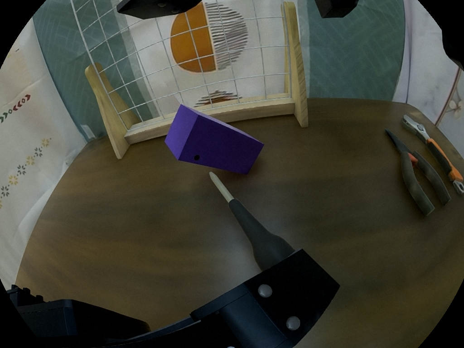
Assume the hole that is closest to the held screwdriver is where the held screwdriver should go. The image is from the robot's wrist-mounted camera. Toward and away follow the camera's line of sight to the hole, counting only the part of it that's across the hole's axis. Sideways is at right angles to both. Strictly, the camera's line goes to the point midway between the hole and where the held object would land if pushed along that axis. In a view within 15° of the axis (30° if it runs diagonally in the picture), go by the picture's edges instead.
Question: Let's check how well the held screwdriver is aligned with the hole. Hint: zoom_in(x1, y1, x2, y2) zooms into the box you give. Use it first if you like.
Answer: zoom_in(150, 120, 250, 220)
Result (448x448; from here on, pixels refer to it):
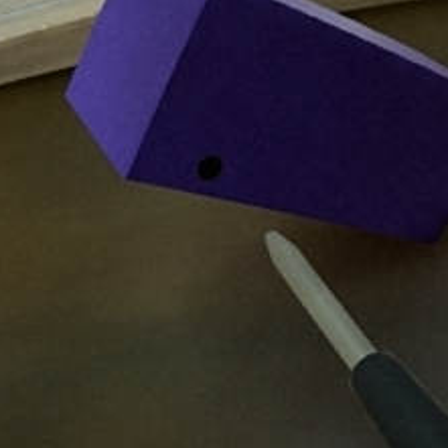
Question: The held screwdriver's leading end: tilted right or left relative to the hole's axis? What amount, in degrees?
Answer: right, 4.5°
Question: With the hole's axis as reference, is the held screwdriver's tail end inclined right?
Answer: no
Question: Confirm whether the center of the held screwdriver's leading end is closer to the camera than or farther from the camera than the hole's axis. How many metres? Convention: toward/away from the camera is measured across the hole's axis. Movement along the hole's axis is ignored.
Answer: closer, 0.0022 m
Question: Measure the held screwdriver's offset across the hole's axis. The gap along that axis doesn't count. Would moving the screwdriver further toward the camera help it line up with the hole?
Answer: No
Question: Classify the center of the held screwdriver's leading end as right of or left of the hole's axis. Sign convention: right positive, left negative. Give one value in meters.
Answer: -0.0003
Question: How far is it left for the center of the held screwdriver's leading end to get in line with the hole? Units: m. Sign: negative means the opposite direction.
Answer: -0.0003
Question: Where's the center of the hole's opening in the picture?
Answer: (210,168)
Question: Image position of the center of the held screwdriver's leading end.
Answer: (271,236)
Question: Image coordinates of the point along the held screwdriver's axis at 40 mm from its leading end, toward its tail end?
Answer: (389,394)
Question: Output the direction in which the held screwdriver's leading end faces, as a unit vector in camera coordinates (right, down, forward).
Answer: [-0.50, -0.56, 0.66]
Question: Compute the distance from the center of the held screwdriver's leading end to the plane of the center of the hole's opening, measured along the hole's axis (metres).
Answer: 0.0284 m
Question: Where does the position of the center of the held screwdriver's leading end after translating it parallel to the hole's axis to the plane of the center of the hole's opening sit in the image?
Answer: (203,162)
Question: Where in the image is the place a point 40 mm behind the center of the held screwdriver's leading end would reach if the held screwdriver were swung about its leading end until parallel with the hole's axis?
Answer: (408,381)
